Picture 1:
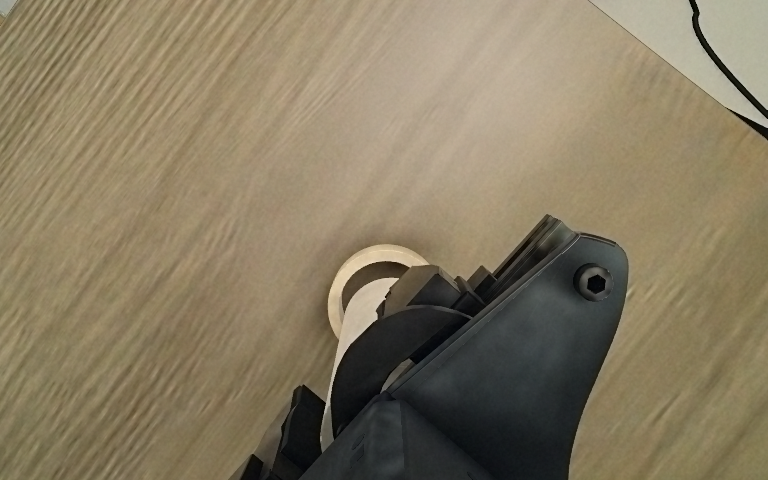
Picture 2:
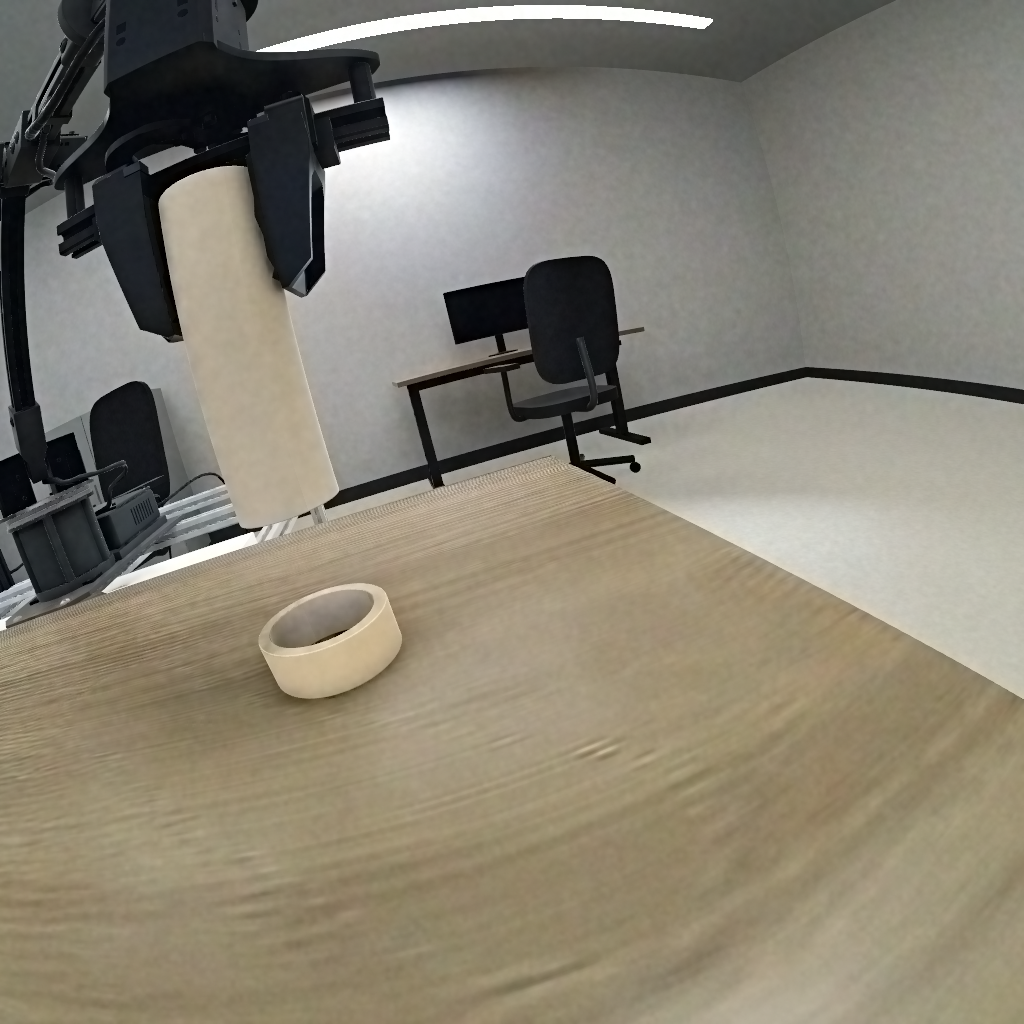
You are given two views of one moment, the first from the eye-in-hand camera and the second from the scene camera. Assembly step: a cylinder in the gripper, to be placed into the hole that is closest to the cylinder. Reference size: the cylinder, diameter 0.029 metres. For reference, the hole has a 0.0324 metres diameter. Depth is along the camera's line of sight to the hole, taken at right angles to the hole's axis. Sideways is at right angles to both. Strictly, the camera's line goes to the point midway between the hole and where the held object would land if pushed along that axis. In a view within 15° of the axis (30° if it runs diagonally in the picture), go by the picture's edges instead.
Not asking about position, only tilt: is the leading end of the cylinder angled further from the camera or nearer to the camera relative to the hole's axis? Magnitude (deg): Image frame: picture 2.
1° further
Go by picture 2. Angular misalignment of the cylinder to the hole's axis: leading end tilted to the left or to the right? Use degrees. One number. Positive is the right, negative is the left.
0
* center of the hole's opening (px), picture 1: (385, 307)
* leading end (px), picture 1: (391, 324)
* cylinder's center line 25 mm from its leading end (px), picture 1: (392, 346)
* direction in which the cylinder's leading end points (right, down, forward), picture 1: [0.00, -0.13, 0.99]
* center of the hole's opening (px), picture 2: (320, 615)
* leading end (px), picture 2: (289, 507)
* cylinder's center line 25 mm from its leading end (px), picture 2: (261, 418)
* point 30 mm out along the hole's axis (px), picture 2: (283, 520)
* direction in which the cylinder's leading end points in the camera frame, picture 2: [0.22, 0.92, 0.33]
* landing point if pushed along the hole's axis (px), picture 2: (329, 613)
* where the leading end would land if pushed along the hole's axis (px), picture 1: (391, 301)
